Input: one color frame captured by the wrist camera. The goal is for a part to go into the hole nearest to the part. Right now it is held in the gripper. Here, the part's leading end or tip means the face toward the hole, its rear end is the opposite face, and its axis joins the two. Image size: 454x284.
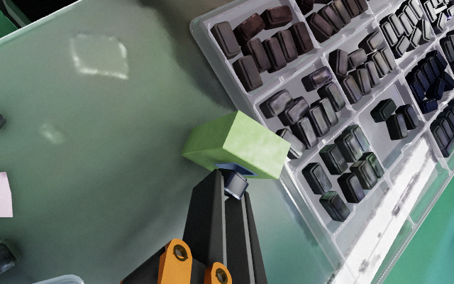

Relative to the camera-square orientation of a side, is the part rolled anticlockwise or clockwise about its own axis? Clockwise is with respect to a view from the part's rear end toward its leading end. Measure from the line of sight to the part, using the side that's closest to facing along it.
Clockwise
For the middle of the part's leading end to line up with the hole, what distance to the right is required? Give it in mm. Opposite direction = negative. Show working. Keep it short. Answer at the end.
Leading end at (232, 173), hole at (234, 169)
Gap along the axis ≈ 4.1 mm
Pushed straight in, it lands at (235, 167)
Its miss has a component of 0.1 px to the right
Scale that way ≈ 1.57 px/mm
Offset = 0.1 / 1.57 = 0.1 mm
Answer: -0.1
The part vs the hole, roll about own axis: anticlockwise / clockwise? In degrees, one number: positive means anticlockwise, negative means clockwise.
-2
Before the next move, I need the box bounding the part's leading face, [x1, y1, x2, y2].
[218, 167, 248, 179]
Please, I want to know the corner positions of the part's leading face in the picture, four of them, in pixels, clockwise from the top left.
(218, 167), (235, 169), (248, 179), (229, 176)
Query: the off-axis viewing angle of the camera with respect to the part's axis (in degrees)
78
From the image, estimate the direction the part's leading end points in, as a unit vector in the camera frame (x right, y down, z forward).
[0.51, -0.81, 0.28]
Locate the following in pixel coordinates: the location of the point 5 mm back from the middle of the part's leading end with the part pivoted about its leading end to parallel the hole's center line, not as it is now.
(229, 180)
